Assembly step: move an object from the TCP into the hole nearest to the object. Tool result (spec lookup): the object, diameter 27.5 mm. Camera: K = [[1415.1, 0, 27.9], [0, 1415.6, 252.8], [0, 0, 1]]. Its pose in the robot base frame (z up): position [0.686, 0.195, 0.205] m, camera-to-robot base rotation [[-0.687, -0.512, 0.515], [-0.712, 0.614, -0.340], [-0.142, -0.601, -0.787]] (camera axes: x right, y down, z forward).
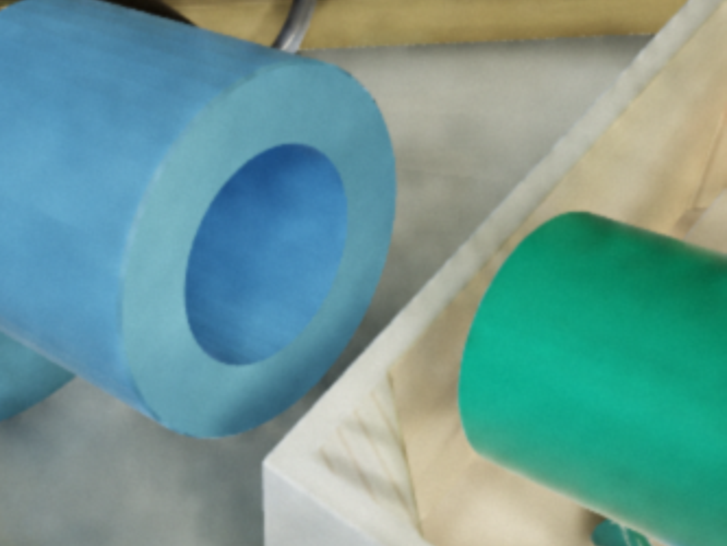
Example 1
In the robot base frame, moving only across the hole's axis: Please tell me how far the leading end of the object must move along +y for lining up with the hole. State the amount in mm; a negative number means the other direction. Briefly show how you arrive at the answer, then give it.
Move toward the bottom of the picture ≈ 3.1 mm, along [-0.17, 0.81, -0.56]
Move to the far side ≈ 6.5 mm, along [-0.24, -0.58, -0.78]
y: 3.1 × 0.81 + 6.5 × -0.58 = -1.3 mm
Answer: -1.3

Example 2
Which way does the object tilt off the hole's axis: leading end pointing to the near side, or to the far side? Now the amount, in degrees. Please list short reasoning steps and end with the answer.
If it were straight, the object would be seen about 63° from end-on
It's seen about 62° from end-on
Its back end leans 63 - 62 = 1° to the near side, so its leading end points to the far side
Answer: Far side, 1°

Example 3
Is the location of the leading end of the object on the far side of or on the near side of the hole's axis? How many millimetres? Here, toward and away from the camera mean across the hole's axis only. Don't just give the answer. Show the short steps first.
Leading end at [537, 337], hole at [269, 256]
Gap along the axis ≈ 40.9 mm
Pushed straight in, it lands at [249, 221]
Its miss has a component of 32.5 px to the near side
Scale that way ≈ 5.0 px/mm
Offset = 32.5 / 5.0 = 6.5 mm
Answer: Near side, 6.5 mm

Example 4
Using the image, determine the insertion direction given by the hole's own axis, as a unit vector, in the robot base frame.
[0.95, 0.00, -0.30]

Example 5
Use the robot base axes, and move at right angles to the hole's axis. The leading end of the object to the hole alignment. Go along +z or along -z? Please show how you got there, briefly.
Move toward the bottom of the picture ≈ 3.1 mm, along [-0.17, 0.81, -0.56]
Move to the far side ≈ 6.5 mm, along [-0.24, -0.58, -0.78]
z: 3.1 × -0.56 + 6.5 × -0.78 = -6.8 mm
Answer: -z

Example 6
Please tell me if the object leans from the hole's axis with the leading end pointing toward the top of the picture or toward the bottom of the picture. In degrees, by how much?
Down, 1°

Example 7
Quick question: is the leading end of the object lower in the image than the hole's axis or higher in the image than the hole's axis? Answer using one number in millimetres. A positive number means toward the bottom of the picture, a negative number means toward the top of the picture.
-3.1

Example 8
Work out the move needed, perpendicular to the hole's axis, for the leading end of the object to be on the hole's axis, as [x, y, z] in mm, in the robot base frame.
[-2.1, -1.2, -6.8]

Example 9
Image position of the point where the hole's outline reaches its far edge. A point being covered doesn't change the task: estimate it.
[333, 282]

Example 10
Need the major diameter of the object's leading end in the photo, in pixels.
268 px

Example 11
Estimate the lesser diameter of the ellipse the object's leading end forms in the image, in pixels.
133 px

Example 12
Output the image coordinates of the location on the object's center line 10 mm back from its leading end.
[627, 371]

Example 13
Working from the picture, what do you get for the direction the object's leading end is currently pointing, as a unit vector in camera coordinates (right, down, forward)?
[-0.61, -0.29, 0.73]

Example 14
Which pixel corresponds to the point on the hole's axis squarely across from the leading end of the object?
[553, 376]

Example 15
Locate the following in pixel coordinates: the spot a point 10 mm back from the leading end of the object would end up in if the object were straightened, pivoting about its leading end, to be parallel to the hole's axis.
[627, 373]
